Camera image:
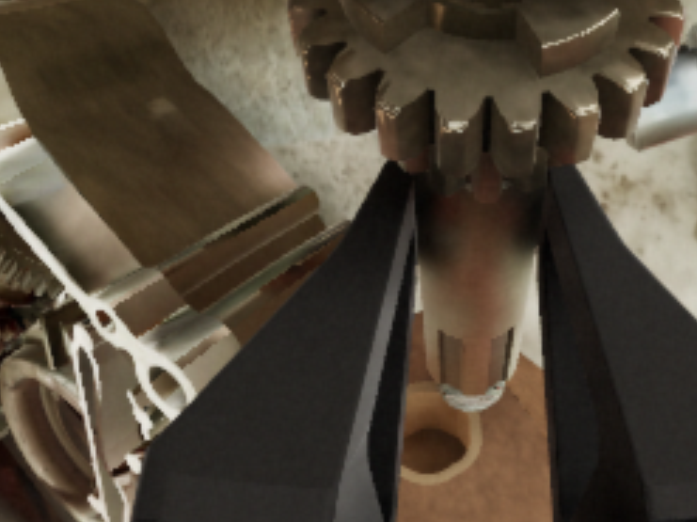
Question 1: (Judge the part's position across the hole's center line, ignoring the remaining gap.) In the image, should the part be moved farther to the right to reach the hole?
No
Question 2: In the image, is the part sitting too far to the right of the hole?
Yes
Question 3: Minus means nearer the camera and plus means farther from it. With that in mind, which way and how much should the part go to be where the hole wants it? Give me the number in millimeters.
-10 mm
